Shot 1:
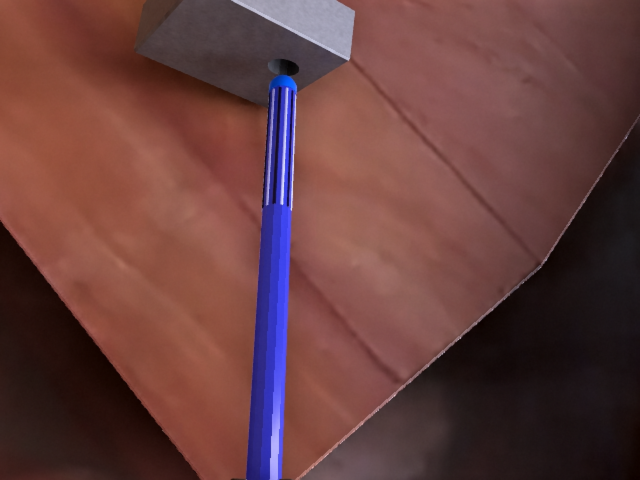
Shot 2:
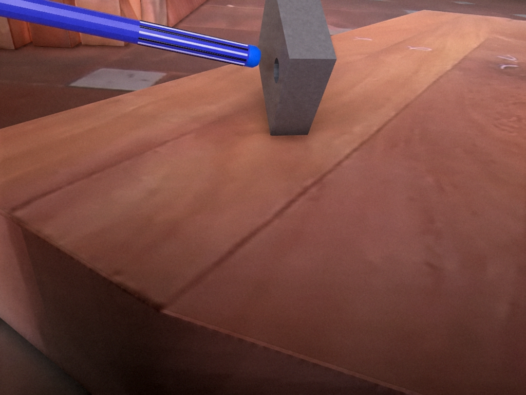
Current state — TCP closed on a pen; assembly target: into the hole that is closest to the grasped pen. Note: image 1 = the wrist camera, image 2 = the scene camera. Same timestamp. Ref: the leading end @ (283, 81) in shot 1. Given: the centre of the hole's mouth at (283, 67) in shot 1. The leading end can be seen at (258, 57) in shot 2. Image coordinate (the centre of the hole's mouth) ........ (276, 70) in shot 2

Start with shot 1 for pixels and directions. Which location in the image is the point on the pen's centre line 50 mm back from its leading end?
(274, 264)
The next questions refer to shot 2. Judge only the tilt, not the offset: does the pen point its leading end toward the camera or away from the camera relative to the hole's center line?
away
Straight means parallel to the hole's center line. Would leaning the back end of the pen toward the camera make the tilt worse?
Yes
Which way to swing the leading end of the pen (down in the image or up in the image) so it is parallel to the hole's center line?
up
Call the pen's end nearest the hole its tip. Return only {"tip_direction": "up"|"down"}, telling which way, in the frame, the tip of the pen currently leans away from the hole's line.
{"tip_direction": "down"}
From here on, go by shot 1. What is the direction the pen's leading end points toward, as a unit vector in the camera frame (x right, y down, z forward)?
[0.01, -0.89, 0.46]
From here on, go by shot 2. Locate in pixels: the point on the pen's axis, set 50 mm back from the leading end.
(90, 22)
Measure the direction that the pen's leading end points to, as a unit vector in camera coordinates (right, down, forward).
[0.94, 0.09, 0.34]
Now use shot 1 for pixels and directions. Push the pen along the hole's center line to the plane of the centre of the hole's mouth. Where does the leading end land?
(286, 59)
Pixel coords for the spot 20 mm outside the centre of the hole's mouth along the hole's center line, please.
(273, 138)
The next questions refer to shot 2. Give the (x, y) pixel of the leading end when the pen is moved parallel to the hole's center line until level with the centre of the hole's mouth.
(277, 58)
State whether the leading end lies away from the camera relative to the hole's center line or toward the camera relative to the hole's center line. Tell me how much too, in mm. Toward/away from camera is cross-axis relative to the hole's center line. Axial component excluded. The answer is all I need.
toward, 2 mm
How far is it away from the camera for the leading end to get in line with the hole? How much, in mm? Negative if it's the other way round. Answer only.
2
